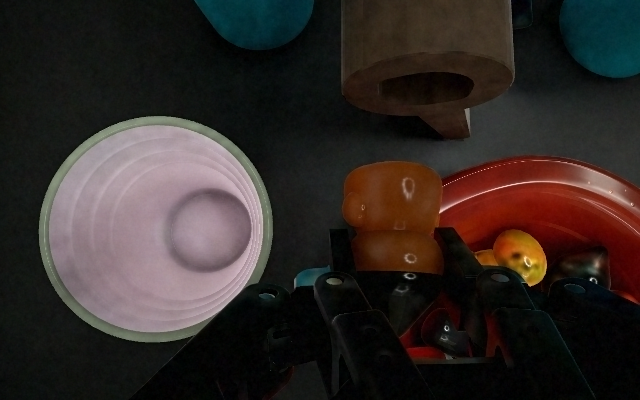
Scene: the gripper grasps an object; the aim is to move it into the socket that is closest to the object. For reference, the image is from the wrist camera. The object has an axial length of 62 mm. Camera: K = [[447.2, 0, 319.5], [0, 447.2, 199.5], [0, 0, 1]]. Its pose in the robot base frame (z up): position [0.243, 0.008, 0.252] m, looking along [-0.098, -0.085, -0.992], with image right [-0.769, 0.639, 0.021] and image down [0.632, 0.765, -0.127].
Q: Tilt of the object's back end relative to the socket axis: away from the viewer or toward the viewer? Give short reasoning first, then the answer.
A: If it were straight, the object would be seen about 79° from end-on
It's seen about 72° from end-on
Its back end leans 79 - 72 = 7° toward the viewer, so its leading end points away from the viewer
=> Toward

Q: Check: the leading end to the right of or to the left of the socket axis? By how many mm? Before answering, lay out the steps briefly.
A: Leading end at (390, 170), socket at (424, 90)
Gap along the axis ≈ 34.6 mm
Pushed straight in, it lands at (389, 83)
Its miss has a component of 35.1 px to the left
Scale that way ≈ 2.55 px/mm
Offset = 35.1 / 2.55 = 13.8 mm
=> Left, 13.8 mm

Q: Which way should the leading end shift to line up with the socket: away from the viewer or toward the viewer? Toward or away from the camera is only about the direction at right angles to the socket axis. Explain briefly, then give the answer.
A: Leading end at (390, 170), socket at (424, 90)
Gap along the axis ≈ 34.6 mm
Pushed straight in, it lands at (389, 83)
Its miss has a component of 8.7 px toward the viewer
Scale that way ≈ 0.93 px/mm
Offset = 8.7 / 0.93 = 9.4 mm
=> Away

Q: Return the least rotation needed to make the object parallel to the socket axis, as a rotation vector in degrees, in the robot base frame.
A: [-6, 5, 1]

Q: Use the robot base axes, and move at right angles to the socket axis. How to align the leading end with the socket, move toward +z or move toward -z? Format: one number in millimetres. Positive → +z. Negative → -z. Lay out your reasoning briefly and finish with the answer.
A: Move to the right ≈ 13.8 mm, along [-0.75, 0.63, 0.22]
Move away from the viewer ≈ 9.4 mm, along [-0.17, 0.14, -0.98]
z: 13.8 × 0.22 + 9.4 × -0.98 = -6.2 mm
=> -6.2

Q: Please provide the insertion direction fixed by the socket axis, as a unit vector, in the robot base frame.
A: [-0.64, -0.77, 0.00]
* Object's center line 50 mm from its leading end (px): (393, 303)
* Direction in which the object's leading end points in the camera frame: [0.02, -0.97, 0.25]
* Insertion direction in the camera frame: [0.01, -0.99, 0.13]
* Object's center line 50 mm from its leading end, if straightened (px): (392, 303)
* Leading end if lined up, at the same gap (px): (426, 173)
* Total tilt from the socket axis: 7°
